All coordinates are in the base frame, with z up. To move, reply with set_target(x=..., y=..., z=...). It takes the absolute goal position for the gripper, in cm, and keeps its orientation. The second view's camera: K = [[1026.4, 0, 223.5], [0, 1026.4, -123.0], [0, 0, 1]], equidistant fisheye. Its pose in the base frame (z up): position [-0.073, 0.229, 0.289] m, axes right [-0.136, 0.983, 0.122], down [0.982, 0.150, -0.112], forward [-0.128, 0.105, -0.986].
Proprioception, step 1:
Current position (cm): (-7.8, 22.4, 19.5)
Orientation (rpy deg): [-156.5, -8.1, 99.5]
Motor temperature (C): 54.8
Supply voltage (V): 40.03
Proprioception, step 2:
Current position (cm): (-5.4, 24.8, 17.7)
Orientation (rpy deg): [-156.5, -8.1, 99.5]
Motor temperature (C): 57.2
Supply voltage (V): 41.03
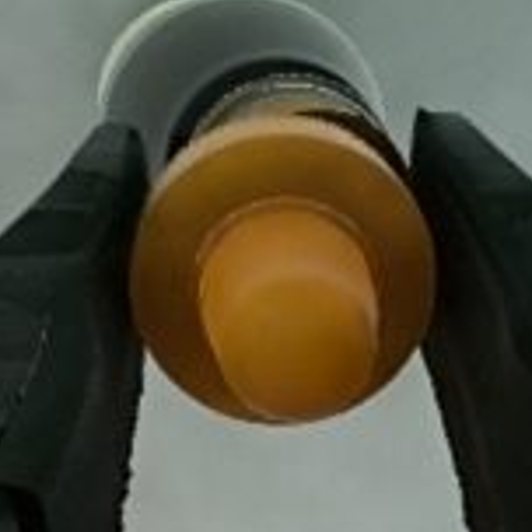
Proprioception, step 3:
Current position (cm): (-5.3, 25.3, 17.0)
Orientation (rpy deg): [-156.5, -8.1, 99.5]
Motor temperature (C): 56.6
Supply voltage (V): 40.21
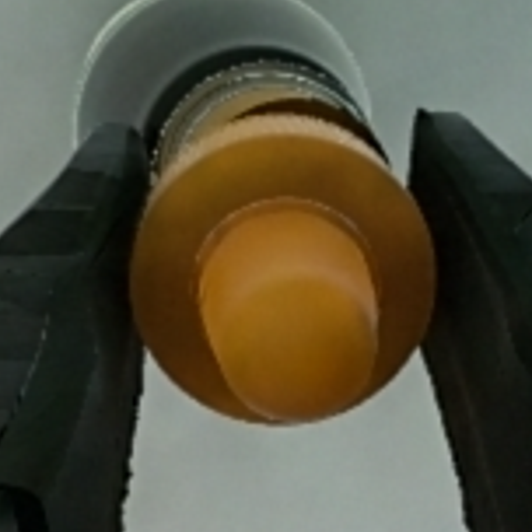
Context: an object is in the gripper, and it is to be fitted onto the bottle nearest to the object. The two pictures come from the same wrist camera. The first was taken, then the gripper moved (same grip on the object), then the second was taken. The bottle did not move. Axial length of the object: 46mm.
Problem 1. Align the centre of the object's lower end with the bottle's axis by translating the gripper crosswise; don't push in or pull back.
set_target(x=-5.8, y=25.5, z=17.0)

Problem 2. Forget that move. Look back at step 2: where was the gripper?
(-5.4, 24.8, 17.7)
